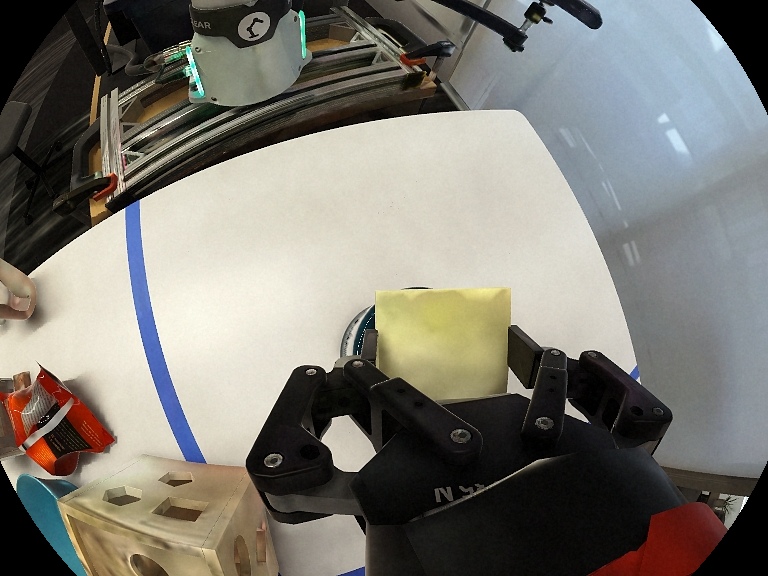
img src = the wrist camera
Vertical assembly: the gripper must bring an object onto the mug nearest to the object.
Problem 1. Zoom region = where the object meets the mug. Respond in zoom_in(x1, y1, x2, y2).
zoom_in(270, 200, 520, 450)
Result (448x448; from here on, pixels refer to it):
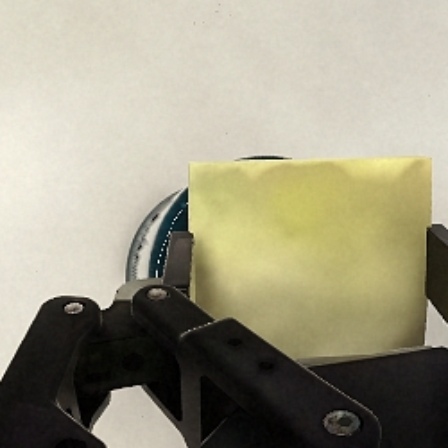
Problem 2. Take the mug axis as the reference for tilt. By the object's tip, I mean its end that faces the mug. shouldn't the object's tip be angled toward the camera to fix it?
yes
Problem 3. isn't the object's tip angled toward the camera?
no
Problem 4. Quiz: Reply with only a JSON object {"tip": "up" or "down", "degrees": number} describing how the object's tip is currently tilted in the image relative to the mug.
{"tip": "up", "degrees": 12}
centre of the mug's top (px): (276, 277)
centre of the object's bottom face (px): (306, 277)
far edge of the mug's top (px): (382, 278)
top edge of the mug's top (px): (279, 157)
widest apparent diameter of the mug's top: 240 px
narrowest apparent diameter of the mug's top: 227 px
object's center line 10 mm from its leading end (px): (311, 284)
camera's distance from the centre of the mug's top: 19.9 cm
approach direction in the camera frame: [-0.20, 0.21, 0.96]
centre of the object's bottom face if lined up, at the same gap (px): (305, 278)
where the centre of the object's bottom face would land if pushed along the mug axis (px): (277, 276)
